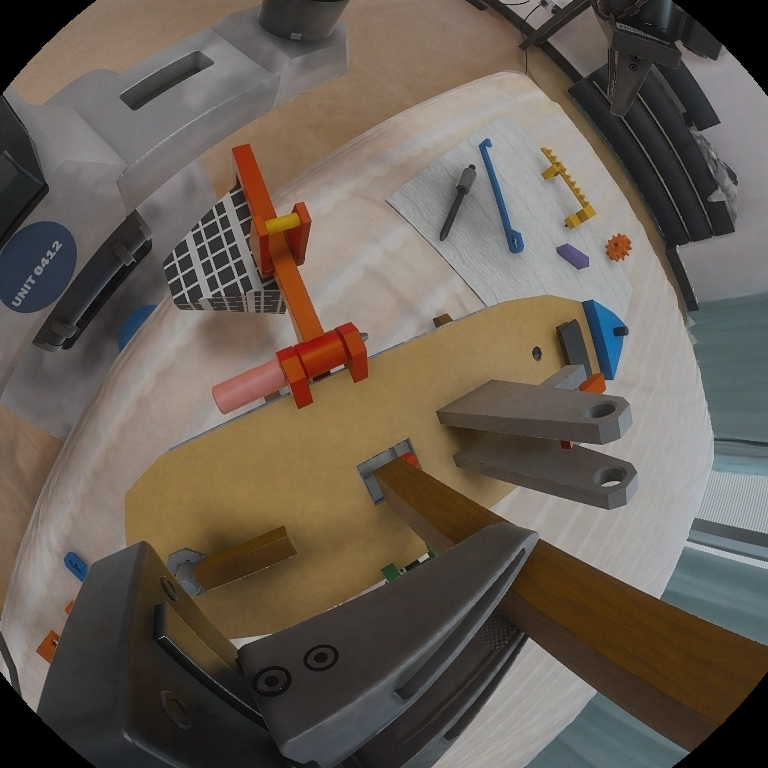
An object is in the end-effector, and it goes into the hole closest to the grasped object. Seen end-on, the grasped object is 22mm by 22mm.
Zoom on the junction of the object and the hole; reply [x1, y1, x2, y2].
[310, 350, 500, 540]
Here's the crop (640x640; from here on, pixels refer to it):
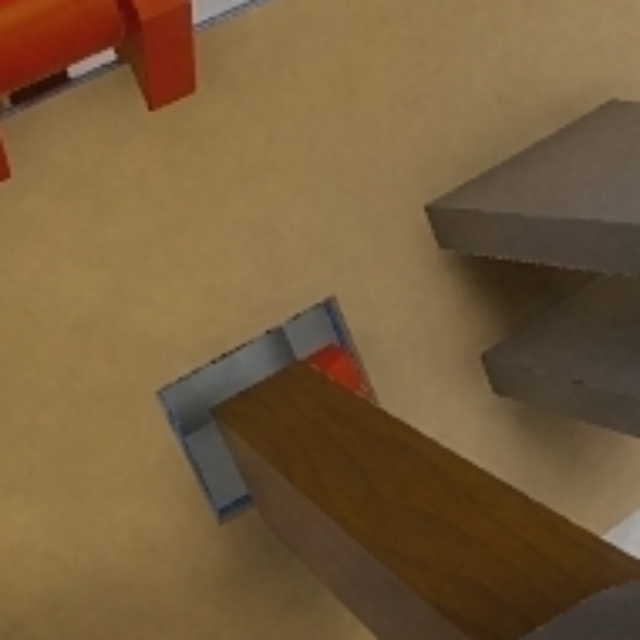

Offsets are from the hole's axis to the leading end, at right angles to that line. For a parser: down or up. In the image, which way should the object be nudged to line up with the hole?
up

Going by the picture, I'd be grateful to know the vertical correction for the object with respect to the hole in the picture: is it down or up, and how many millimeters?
Up, 2.5 mm

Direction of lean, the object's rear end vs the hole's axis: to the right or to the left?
Left

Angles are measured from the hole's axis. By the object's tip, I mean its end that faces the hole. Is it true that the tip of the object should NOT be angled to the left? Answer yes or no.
no

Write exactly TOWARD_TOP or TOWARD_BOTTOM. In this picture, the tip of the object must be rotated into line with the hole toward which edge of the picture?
TOWARD_BOTTOM

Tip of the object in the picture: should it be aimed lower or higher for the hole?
lower

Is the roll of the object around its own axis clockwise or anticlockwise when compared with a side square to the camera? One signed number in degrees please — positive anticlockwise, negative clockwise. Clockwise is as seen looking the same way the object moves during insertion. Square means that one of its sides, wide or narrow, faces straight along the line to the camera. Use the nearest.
-25
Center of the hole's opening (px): (277,411)
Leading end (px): (296,429)
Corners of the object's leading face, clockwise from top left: (206,405), (330,337), (378,450), (261,519)
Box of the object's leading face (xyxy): [206, 337, 378, 519]
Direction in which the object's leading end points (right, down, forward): [-0.34, -0.04, 0.94]
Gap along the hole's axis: 2.7 mm
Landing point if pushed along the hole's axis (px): (289,425)
